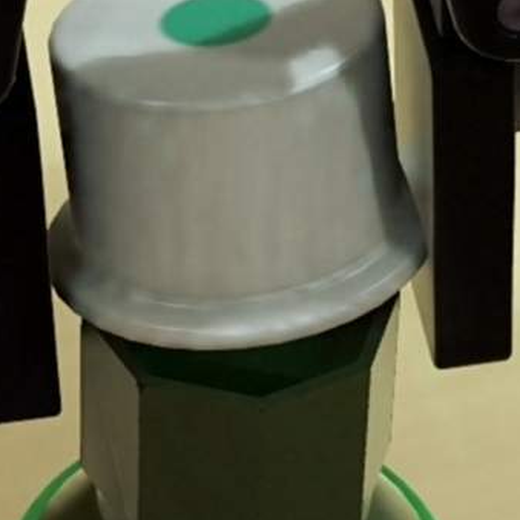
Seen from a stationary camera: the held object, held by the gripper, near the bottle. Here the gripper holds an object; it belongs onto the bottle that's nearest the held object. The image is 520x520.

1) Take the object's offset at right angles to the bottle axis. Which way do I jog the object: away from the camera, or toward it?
toward
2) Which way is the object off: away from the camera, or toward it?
away
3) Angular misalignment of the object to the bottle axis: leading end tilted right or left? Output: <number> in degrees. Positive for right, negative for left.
8
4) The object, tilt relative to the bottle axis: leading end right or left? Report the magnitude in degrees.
8 degrees right
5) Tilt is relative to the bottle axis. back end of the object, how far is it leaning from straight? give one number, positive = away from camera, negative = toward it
+9°
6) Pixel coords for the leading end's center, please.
x=242, y=244
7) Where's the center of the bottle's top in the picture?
x=242, y=298
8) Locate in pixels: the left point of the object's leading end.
x=43, y=261
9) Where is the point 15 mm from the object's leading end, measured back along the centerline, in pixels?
x=224, y=102
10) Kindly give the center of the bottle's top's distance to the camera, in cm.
35.4 cm
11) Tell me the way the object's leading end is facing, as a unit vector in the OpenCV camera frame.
[0.07, 0.87, 0.49]
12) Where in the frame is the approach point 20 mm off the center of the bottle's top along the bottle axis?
x=248, y=128
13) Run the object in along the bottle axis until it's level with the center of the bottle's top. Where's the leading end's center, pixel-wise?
x=240, y=283
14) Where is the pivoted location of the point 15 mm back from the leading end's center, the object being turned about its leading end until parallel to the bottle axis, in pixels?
x=246, y=116
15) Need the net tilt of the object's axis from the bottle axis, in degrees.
12
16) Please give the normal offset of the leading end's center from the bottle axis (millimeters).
2.2
